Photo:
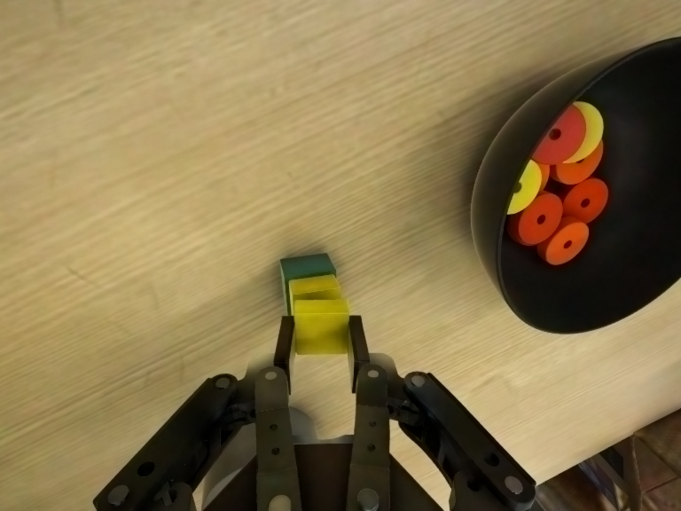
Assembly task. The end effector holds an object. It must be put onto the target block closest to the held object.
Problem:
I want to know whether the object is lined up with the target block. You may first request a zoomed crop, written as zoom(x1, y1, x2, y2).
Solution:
zoom(250, 220, 370, 340)
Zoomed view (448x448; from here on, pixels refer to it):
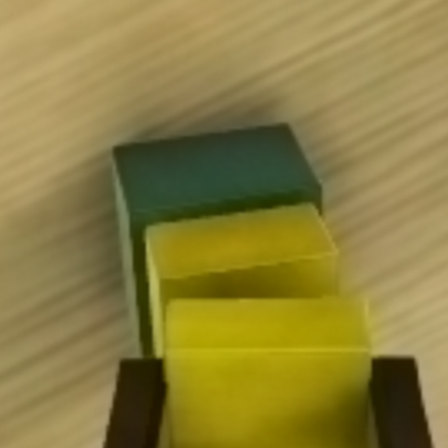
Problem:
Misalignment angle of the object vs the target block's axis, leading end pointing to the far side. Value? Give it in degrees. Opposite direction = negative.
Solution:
-7
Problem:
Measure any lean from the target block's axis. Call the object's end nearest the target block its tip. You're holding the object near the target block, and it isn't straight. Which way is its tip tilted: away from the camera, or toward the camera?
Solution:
toward
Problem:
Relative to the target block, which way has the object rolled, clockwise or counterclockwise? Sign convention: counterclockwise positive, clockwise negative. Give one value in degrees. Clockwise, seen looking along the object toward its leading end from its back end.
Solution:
0
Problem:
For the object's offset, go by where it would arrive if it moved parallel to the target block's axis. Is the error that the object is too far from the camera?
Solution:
No
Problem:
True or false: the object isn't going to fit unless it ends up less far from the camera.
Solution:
False
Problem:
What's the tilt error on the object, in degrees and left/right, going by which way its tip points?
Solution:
15° right
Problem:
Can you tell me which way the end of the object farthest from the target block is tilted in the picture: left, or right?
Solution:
Left
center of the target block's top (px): [255, 354]
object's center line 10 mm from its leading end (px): [268, 427]
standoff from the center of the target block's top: 12.2 mm
